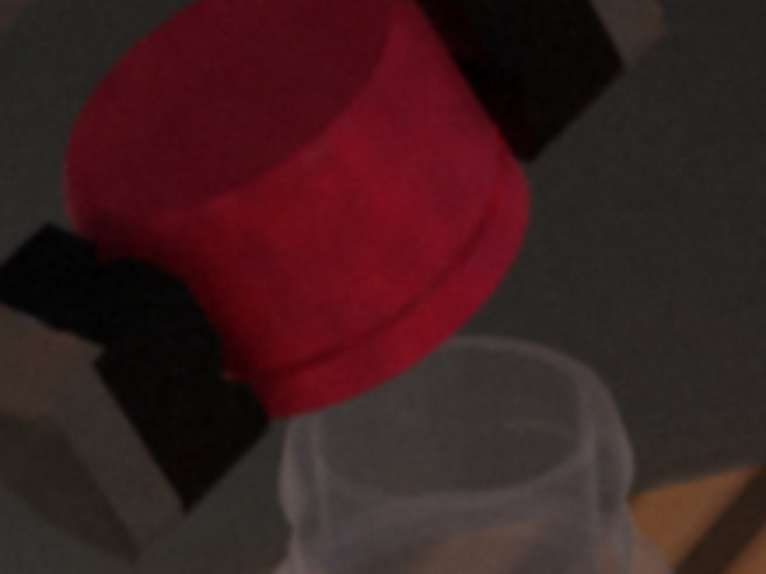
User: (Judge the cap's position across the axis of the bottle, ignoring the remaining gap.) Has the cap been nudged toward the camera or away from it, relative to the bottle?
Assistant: Away from it
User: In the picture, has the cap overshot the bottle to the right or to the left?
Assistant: It has overshot to the left.
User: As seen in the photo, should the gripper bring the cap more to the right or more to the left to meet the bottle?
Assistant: It should bring it more to the right.
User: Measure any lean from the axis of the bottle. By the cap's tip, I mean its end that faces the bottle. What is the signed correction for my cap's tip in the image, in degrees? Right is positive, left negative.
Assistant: -22°
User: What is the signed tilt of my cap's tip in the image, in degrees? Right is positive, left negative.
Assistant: 22°
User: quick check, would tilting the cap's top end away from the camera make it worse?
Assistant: no
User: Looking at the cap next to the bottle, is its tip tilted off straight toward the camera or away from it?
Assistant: Its tip is tilted off away from the camera.
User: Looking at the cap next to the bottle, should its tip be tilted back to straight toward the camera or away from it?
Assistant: Its tip should be tilted back toward the camera.
